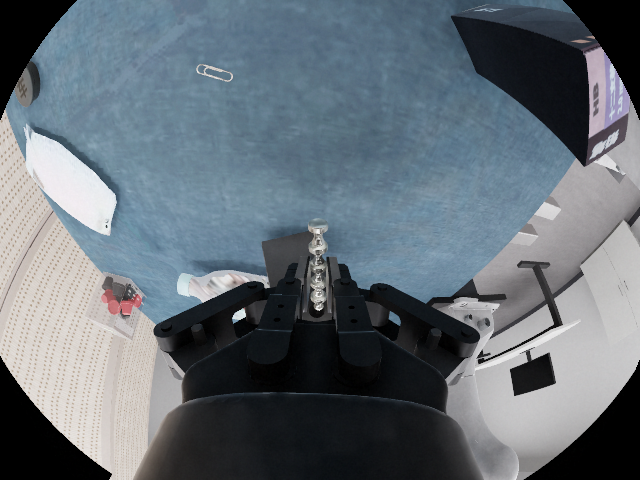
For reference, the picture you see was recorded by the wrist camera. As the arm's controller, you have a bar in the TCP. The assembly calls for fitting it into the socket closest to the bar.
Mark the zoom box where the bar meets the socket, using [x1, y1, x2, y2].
[270, 260, 370, 360]
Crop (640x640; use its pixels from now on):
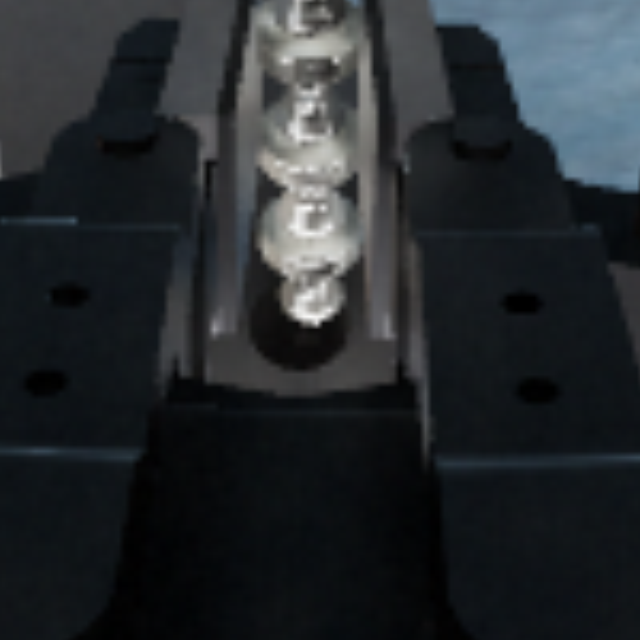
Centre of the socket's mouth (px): (299, 324)
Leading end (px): (311, 303)
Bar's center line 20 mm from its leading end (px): (310, 197)
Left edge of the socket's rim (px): (248, 325)
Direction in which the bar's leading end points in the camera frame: [0.00, 0.82, 0.57]
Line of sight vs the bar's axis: 39°
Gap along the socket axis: 3 mm
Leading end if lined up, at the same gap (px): (298, 316)
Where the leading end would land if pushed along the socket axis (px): (311, 312)
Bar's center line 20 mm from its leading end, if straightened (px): (310, 235)

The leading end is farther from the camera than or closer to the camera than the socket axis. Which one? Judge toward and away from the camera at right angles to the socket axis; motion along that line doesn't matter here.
Farther

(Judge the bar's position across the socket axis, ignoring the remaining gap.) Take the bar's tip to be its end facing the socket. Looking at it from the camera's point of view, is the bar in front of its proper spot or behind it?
behind

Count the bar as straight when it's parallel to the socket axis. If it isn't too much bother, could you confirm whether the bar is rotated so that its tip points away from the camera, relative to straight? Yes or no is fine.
No

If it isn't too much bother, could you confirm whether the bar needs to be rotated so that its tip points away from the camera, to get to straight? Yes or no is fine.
Yes

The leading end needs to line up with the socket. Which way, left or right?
Left

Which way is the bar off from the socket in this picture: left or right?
right
